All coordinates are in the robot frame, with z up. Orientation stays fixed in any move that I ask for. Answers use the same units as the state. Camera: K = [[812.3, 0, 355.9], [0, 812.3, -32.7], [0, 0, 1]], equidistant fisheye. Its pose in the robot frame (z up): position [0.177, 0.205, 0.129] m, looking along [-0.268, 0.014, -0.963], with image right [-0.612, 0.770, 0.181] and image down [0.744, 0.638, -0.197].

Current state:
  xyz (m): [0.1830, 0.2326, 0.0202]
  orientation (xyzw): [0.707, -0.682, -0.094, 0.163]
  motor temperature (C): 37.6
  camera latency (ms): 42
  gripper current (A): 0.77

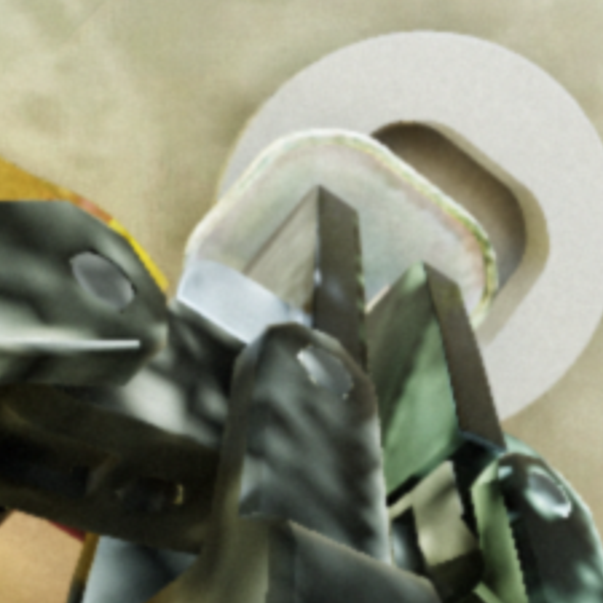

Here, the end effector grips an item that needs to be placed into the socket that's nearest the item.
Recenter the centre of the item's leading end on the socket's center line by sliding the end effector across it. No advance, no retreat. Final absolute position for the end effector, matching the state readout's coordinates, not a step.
[0.1703, 0.2491, 0.0202]
